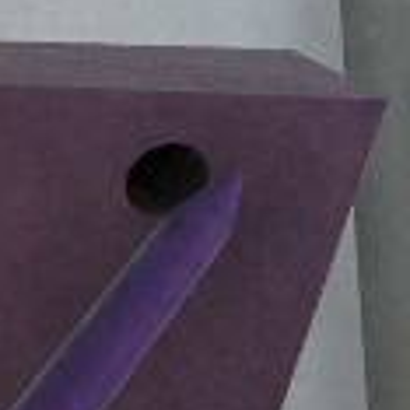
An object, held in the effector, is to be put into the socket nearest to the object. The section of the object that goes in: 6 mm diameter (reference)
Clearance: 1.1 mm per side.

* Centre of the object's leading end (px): (234, 177)
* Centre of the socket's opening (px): (166, 179)
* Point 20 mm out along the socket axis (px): (207, 222)
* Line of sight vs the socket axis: 17 deg
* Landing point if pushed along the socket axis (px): (207, 153)
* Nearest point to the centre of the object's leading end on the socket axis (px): (190, 205)
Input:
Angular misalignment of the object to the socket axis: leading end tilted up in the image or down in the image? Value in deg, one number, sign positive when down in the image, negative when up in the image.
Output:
-13
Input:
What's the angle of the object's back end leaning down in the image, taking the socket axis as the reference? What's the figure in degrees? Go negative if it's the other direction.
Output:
13
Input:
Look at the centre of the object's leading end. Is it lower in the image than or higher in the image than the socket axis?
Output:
Higher
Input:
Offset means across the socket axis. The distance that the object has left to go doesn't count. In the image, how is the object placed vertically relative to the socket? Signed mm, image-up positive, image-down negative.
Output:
+3.2 mm
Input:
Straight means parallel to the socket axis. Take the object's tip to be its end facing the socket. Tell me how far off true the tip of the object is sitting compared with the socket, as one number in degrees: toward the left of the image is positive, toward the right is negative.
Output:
-23°
